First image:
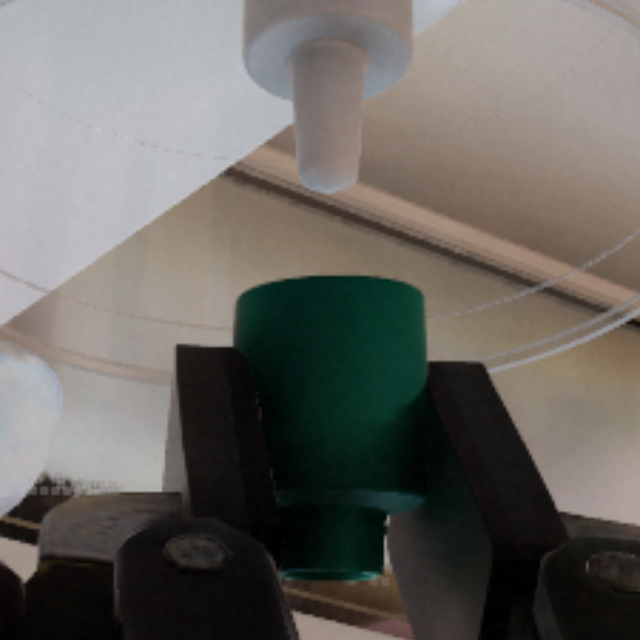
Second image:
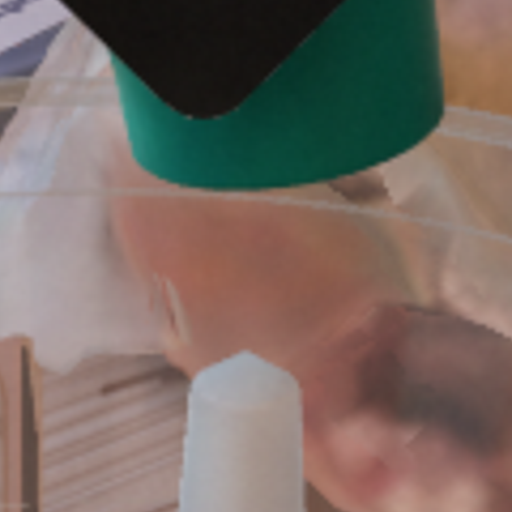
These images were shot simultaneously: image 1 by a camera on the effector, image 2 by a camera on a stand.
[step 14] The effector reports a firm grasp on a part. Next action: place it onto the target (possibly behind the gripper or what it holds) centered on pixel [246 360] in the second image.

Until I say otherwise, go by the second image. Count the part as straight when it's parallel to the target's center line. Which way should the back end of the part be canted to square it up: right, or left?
It should be canted right.

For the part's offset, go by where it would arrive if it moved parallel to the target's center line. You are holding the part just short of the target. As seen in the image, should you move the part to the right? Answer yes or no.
No

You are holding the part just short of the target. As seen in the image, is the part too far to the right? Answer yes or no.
Yes

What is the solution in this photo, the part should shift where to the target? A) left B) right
A
